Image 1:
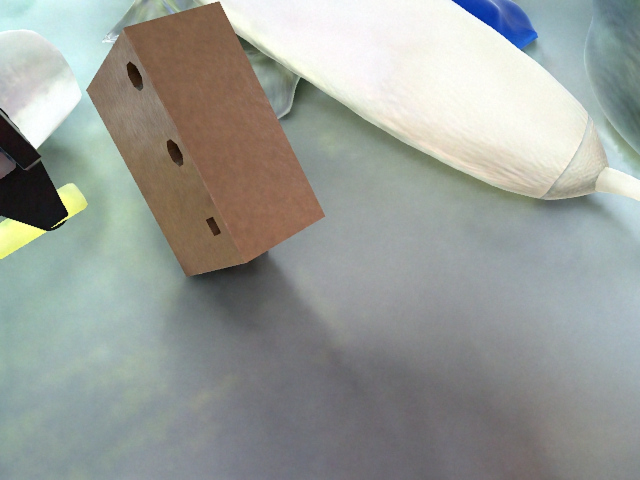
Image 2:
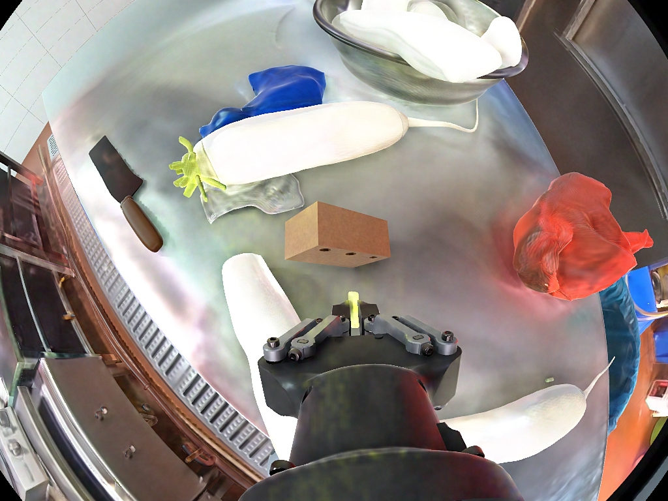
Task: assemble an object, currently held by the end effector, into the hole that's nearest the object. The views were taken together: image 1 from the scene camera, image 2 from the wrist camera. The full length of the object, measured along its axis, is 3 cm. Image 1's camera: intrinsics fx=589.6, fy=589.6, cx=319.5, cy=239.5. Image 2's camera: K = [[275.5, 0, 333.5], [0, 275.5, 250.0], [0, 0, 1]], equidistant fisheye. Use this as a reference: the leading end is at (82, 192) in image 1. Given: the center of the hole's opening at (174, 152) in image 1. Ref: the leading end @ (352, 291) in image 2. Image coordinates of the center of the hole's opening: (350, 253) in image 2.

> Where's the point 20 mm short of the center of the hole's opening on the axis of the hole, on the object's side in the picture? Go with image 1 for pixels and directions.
(119, 176)

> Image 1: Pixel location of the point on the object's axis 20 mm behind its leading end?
(18, 230)

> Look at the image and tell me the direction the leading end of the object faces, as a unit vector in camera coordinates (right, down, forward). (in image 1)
[0.74, -0.56, 0.38]

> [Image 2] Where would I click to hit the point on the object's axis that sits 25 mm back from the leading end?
(353, 321)

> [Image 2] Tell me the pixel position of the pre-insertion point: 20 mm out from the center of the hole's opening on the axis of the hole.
(352, 277)

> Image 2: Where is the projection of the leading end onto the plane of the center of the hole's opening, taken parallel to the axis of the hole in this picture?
(350, 253)

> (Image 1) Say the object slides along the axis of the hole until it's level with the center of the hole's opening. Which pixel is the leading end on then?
(175, 152)

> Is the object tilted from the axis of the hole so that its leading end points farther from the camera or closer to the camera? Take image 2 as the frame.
Closer

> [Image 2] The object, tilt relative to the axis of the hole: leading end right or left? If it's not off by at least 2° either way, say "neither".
neither
